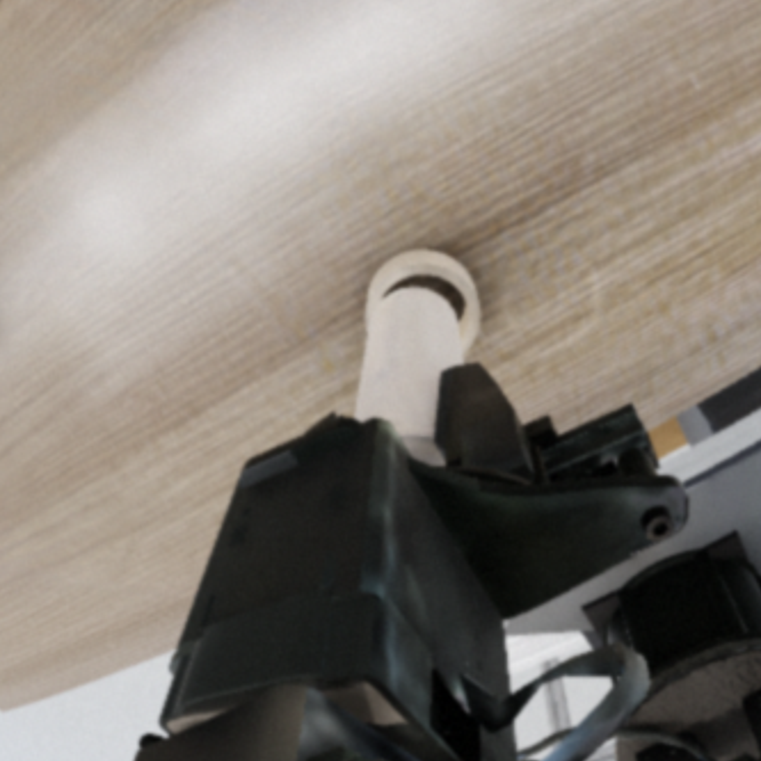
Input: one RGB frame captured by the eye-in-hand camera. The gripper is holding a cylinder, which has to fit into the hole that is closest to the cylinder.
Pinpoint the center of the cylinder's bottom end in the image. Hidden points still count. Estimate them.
(413, 328)
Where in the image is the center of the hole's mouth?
(423, 318)
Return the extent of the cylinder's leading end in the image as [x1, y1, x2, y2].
[369, 286, 457, 368]
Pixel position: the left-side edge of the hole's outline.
(376, 320)
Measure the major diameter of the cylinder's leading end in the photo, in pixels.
89 px
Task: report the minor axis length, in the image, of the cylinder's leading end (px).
81 px
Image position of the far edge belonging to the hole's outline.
(424, 359)
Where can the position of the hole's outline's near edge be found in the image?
(421, 274)
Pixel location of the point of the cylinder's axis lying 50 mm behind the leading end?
(412, 400)
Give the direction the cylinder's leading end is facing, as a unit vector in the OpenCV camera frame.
[0.07, -0.43, 0.90]
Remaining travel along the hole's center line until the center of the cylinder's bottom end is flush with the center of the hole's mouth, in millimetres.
15 mm
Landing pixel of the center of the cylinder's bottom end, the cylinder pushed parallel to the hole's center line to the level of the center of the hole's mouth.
(413, 312)
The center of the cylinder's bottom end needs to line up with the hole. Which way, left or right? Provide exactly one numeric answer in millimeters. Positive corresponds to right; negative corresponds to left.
3
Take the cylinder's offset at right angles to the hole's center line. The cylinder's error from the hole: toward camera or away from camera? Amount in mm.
Toward camera, 3 mm.
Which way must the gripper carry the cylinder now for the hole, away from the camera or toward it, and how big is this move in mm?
Away from the camera, 3 mm.
